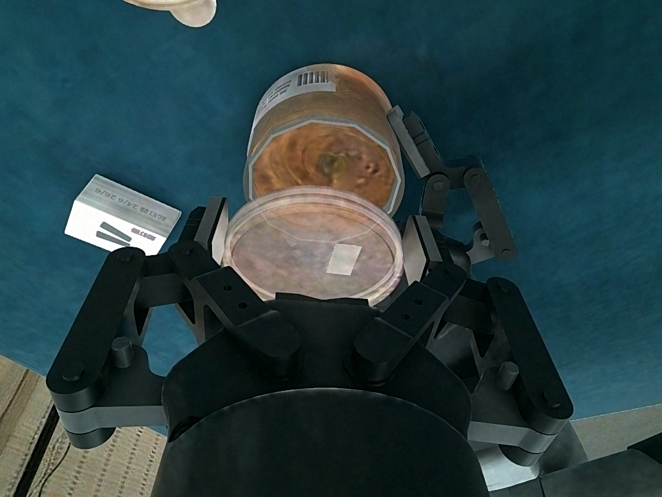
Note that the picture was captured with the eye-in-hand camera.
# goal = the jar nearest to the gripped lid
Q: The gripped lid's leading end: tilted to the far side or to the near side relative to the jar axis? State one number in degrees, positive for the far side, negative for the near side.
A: -4

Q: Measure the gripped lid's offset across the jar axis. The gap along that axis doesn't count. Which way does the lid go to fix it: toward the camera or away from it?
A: Toward the camera, 15 mm.

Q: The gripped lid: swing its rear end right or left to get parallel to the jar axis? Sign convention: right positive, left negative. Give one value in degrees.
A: +1
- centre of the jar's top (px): (323, 189)
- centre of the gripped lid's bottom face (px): (313, 252)
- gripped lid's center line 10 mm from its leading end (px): (312, 268)
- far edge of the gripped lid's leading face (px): (313, 302)
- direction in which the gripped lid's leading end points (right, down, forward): [0.00, -0.76, 0.66]
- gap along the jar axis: 31 mm
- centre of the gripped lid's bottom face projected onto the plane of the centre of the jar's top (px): (314, 211)
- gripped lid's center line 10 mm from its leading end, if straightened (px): (313, 267)
